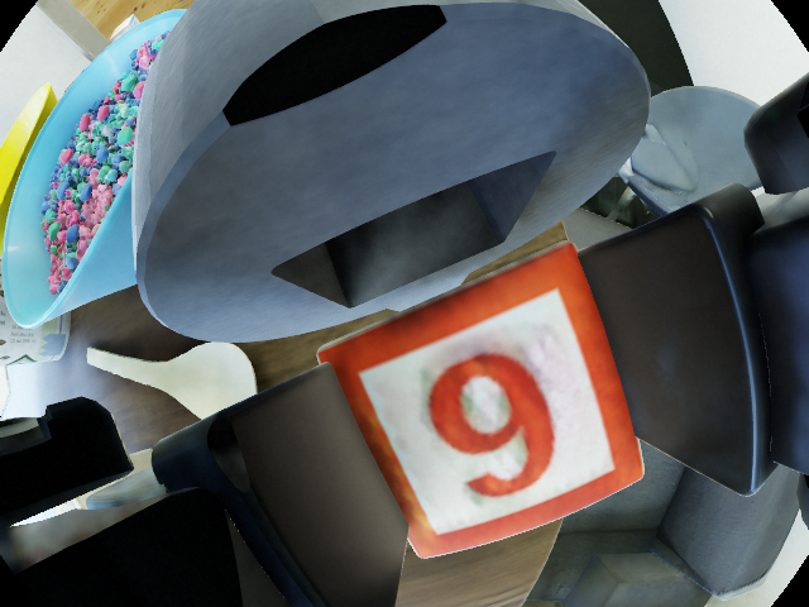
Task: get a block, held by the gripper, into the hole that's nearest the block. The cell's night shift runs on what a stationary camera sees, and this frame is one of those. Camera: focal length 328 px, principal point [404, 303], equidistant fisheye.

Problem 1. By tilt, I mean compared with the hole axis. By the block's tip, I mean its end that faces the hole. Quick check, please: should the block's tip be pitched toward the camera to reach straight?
No
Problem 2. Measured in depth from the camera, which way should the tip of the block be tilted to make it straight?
Away from the camera
